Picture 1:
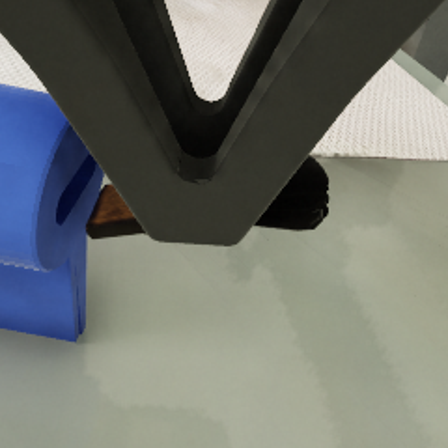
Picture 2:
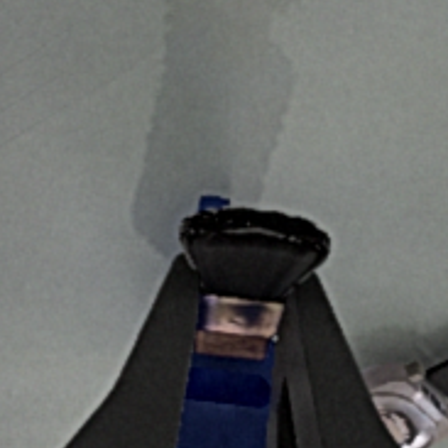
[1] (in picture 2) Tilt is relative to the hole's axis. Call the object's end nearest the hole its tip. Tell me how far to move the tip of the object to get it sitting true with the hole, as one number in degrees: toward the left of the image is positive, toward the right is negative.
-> 2°

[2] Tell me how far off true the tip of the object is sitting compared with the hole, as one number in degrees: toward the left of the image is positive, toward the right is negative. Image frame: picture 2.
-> -2°

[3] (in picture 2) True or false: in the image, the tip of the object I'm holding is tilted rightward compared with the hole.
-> True

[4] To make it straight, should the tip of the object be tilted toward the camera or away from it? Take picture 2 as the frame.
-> The tip should be tilted 19° toward the camera.

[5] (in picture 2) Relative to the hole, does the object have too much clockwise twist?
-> Yes.

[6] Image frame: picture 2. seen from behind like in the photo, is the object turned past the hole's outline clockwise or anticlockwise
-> clockwise

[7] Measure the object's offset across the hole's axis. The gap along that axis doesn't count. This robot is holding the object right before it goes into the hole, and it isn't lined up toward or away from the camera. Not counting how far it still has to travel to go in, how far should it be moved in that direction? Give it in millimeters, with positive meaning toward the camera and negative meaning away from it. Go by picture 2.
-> +4.8 mm

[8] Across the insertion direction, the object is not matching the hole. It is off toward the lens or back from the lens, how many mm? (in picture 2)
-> Back from the lens, 4.8 mm.
